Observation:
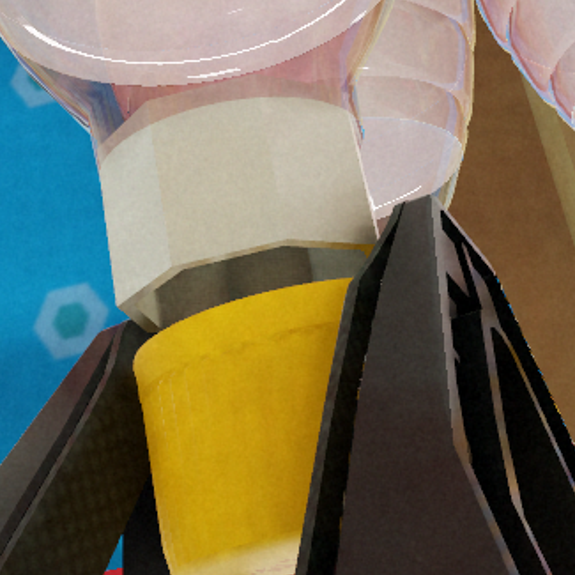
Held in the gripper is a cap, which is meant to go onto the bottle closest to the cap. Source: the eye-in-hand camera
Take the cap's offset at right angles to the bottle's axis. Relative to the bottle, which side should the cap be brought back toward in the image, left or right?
Left

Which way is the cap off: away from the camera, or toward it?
away

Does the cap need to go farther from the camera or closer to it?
Closer to the camera, by 2.5 mm.

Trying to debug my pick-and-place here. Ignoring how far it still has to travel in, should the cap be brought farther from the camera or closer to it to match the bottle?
Closer
